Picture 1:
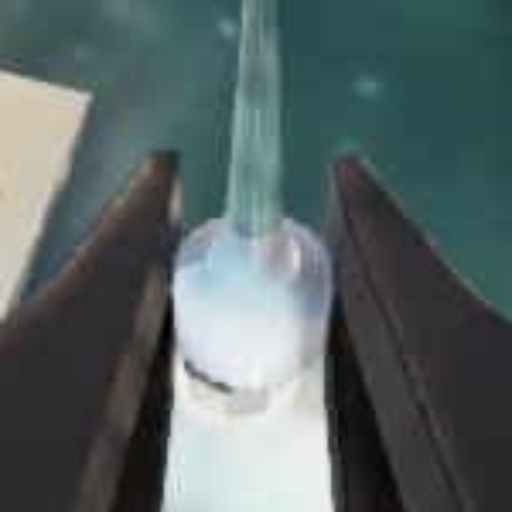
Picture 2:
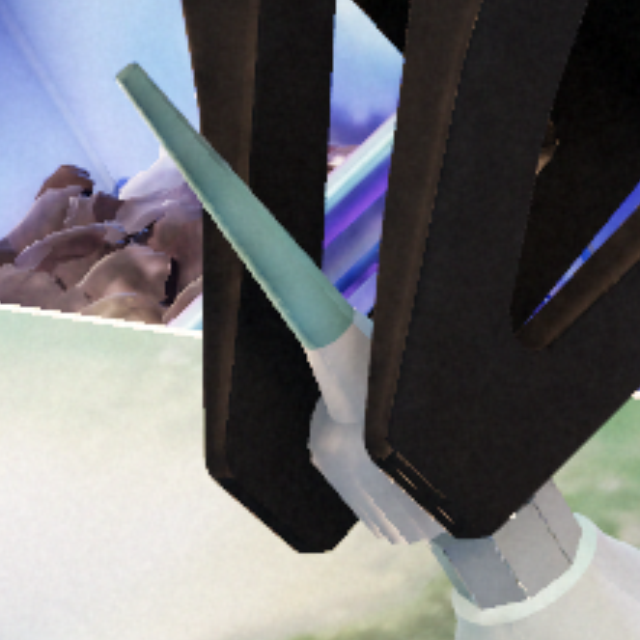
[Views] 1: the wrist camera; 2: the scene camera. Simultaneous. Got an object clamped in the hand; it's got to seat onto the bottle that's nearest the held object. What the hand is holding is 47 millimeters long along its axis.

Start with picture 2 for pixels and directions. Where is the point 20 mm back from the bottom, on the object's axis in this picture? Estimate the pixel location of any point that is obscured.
[318, 314]
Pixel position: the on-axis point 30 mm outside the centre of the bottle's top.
[311, 225]
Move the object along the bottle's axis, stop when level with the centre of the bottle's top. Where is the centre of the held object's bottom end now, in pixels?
[462, 501]
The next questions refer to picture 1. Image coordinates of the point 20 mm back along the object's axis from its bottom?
[254, 207]
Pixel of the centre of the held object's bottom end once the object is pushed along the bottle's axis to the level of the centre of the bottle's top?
[251, 338]
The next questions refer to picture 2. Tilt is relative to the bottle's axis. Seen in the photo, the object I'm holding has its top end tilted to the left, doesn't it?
Yes
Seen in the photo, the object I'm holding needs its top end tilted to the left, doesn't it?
No
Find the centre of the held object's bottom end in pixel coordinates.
[445, 475]
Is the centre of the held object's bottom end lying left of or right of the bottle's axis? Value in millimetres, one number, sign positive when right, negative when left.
-2
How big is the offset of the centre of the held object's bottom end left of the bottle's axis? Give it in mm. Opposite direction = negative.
2
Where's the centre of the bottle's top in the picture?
[480, 497]
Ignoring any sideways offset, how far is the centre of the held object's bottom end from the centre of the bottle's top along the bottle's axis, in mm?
3 mm
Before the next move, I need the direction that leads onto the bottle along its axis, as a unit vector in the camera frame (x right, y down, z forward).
[0.47, 0.77, 0.44]
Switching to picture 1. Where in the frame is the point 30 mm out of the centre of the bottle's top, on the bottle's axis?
[227, 187]
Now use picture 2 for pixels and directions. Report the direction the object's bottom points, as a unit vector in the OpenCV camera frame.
[0.53, 0.69, 0.49]
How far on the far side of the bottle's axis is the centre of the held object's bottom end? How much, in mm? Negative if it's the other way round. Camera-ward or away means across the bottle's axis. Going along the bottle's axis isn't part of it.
1
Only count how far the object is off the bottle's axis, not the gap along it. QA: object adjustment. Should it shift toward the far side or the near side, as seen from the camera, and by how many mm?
Near side, 1 mm
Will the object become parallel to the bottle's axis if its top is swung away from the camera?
Yes
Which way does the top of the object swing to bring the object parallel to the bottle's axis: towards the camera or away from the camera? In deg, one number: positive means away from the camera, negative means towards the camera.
4
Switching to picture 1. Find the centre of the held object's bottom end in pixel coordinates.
[251, 325]
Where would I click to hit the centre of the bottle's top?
[233, 341]
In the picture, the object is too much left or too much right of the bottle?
Too much right
